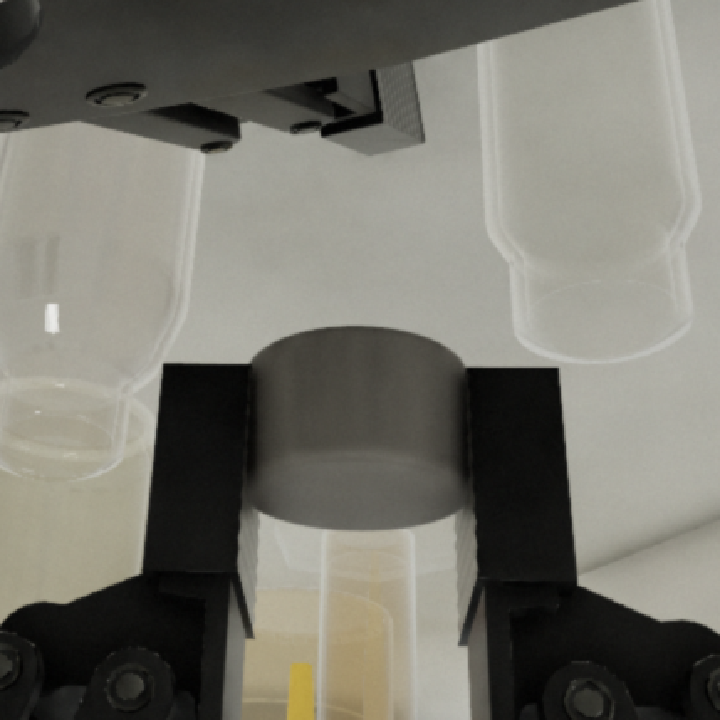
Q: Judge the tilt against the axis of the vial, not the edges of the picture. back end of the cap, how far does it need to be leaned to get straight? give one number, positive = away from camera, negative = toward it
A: -2.6°

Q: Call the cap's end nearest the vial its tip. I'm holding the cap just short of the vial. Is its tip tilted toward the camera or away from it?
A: Toward the camera.

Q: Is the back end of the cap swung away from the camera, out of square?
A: Yes

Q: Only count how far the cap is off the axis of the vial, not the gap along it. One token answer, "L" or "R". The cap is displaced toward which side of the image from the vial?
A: L

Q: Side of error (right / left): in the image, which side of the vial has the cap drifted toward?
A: Left

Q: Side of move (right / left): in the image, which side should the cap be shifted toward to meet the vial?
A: Right
